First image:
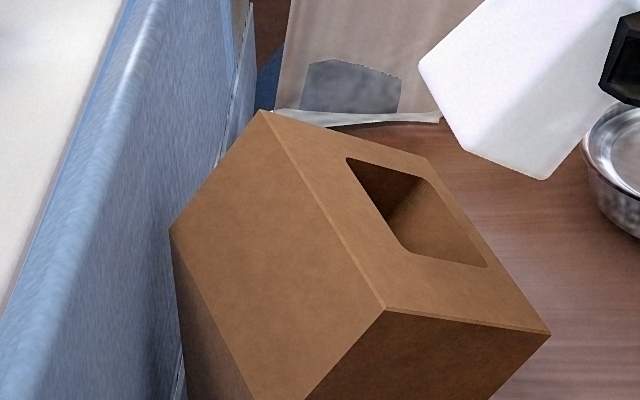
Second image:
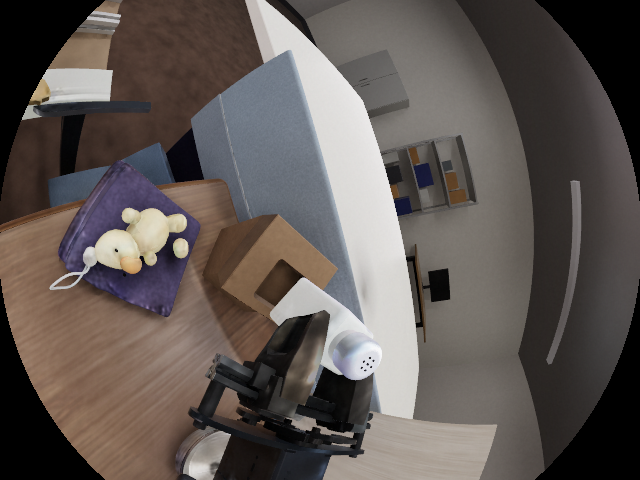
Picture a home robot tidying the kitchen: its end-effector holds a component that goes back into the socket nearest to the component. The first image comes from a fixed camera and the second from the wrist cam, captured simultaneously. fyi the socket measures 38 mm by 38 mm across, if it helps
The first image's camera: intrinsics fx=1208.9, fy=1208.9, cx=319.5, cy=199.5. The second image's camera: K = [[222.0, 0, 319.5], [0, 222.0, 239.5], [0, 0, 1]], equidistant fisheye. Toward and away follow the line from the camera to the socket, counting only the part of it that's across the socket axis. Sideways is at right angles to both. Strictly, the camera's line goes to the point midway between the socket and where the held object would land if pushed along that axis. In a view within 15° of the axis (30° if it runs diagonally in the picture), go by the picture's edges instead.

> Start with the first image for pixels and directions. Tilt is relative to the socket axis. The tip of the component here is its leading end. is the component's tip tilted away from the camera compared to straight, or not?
yes
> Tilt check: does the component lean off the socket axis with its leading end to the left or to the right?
left
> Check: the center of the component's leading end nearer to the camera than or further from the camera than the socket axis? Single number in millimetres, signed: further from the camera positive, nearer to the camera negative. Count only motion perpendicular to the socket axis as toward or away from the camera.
6.0
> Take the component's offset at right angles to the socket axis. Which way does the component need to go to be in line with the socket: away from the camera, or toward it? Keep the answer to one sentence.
It needs to go toward the camera.
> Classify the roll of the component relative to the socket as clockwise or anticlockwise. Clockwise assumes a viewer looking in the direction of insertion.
clockwise
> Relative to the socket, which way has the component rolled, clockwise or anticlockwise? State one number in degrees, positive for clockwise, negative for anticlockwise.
6
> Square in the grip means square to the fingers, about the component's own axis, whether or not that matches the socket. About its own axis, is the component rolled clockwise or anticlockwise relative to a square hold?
clockwise
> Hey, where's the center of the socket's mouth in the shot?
[417, 212]
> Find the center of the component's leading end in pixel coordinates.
[477, 126]
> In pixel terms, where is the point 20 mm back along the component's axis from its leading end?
[526, 74]
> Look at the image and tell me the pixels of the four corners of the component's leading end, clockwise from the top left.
[411, 66], [492, 103], [543, 186], [461, 152]
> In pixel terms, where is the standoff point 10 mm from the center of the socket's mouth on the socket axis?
[439, 187]
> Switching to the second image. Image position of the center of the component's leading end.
[301, 309]
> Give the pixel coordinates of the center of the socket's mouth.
[283, 289]
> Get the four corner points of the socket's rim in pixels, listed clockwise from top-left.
[280, 257], [313, 283], [287, 319], [251, 296]
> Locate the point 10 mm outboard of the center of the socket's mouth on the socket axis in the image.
[288, 293]
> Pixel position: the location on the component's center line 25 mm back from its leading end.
[317, 322]
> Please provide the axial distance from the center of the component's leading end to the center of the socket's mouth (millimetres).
28.9
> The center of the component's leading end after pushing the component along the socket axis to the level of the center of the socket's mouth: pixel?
[287, 296]
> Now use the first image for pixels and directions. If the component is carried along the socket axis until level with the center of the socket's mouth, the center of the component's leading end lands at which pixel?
[414, 199]
